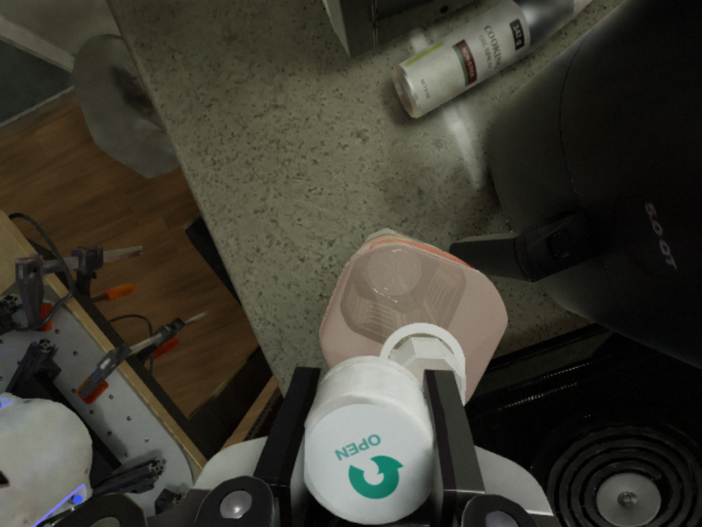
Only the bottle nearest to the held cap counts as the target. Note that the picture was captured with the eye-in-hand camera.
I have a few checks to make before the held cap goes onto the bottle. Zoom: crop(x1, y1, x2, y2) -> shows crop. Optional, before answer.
crop(170, 197, 500, 527)
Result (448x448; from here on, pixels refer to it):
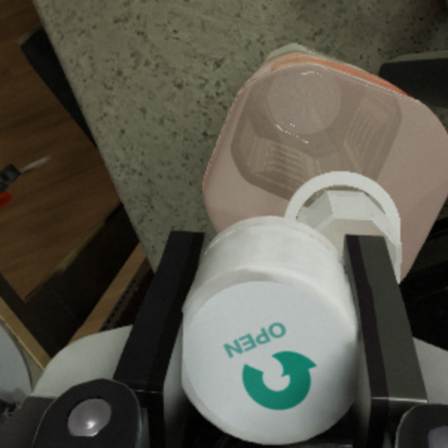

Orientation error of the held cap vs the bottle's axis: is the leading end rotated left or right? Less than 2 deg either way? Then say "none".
none
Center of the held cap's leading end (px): [272, 290]
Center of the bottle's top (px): [351, 260]
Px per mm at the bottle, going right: 4.2
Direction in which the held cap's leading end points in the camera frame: [0.07, -0.10, 0.99]
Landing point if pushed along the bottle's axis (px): [275, 243]

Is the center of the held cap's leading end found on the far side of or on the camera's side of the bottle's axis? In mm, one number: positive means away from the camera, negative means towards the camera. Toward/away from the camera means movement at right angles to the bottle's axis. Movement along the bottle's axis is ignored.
-5.8

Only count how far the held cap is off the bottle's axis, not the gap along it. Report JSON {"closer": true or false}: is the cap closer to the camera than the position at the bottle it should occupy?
{"closer": true}
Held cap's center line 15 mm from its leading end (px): [270, 334]
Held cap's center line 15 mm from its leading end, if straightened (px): [269, 336]
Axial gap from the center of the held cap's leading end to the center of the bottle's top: 22.4 mm
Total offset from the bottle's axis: 18.6 mm
